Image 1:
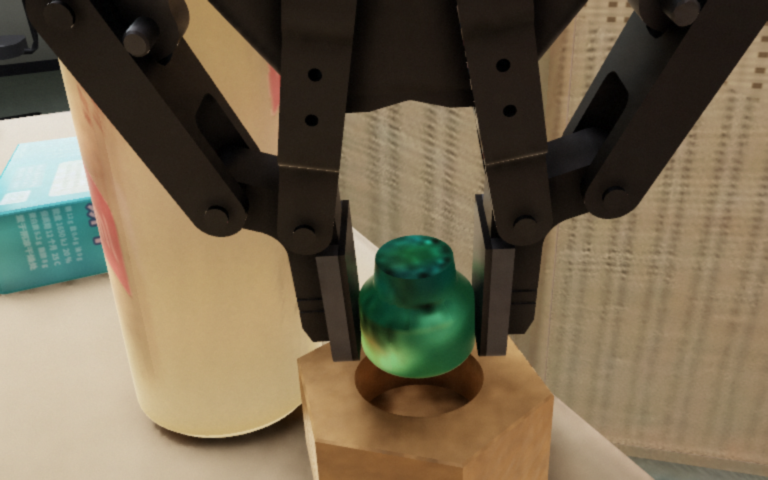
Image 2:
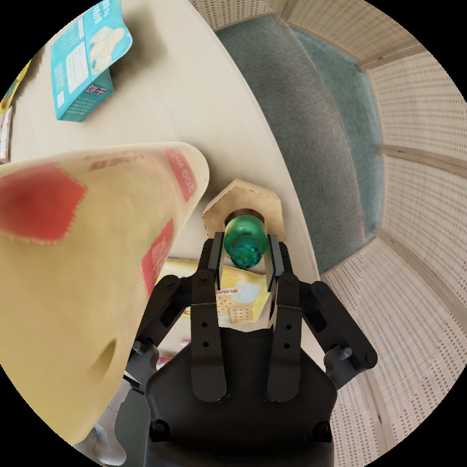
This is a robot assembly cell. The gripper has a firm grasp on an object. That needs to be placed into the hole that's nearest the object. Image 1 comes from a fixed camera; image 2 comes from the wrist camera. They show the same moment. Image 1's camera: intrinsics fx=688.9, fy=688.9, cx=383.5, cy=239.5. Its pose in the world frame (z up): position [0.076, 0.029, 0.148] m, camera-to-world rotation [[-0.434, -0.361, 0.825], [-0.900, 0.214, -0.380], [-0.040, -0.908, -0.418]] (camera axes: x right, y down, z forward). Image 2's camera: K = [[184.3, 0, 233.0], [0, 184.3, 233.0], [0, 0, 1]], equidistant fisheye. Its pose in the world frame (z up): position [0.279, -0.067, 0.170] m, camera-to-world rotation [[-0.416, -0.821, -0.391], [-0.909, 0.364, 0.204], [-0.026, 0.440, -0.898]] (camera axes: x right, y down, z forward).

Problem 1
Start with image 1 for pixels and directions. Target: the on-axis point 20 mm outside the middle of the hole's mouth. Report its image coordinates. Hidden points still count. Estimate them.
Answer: (417, 313)
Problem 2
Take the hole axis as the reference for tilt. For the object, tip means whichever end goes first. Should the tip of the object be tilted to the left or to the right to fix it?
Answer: The tip should be tilted to the left.
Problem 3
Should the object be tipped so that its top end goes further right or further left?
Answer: right
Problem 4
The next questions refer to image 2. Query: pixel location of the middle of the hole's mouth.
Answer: (245, 229)
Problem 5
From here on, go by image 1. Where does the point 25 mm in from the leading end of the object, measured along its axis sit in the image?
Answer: (414, 266)
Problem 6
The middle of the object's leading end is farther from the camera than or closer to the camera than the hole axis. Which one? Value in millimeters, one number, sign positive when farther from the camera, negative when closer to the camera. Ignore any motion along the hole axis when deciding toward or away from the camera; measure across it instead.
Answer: 2
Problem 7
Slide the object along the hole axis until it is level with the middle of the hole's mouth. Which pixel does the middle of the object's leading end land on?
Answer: (419, 370)
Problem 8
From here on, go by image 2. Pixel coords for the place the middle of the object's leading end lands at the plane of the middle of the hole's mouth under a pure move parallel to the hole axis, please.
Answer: (245, 227)
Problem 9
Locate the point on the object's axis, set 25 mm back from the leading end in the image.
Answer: (245, 253)
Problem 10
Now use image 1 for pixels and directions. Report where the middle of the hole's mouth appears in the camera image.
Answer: (418, 374)
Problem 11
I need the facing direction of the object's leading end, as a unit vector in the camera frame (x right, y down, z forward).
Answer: [0.07, 0.84, 0.54]
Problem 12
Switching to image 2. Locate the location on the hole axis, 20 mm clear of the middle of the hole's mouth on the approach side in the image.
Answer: (245, 240)
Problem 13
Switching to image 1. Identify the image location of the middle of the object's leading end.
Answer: (418, 339)
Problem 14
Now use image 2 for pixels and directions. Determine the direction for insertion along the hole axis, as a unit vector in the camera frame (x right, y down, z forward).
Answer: [0.03, -0.44, 0.90]
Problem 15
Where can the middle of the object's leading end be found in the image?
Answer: (245, 232)
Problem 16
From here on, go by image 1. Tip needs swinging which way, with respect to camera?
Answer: Toward the camera.
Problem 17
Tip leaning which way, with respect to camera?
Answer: Away from the camera.
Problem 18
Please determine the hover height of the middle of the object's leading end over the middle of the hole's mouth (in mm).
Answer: 10 mm
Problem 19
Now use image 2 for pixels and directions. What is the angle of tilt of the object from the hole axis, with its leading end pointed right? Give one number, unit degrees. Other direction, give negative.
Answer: 3
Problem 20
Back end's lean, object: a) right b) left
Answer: b
